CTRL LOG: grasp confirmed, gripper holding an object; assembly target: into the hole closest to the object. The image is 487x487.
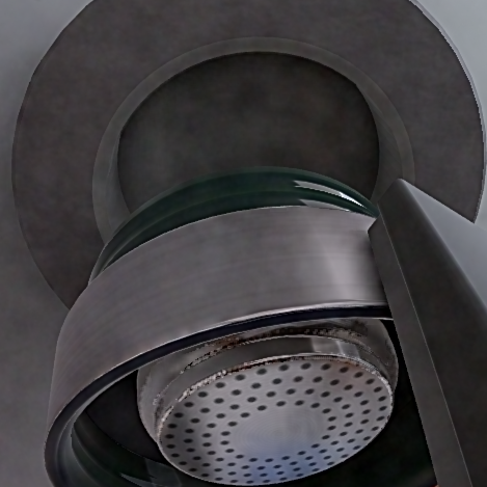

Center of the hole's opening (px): x=257, y=202
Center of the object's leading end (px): x=249, y=300
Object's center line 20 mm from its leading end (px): x=267, y=382
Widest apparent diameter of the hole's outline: 298 px
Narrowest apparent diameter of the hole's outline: 267 px
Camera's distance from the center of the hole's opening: 11.1 cm
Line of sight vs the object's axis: 45°
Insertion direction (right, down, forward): [-0.10, -0.36, 0.93]
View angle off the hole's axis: 27°
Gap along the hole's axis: 14.8 mm
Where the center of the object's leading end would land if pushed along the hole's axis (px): x=244, y=258
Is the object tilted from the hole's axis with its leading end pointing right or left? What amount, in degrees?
Left, 3°
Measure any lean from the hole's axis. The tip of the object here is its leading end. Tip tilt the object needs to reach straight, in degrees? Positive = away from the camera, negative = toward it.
+8°
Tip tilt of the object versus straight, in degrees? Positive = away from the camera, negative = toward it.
-8°
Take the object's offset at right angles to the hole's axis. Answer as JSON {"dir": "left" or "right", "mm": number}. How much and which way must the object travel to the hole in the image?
{"dir": "right", "mm": 4.5}
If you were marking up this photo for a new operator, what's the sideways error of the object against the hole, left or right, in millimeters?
Left, 4.5 mm
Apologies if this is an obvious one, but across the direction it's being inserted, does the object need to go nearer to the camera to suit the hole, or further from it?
nearer
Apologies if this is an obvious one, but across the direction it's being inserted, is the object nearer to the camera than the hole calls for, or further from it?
further
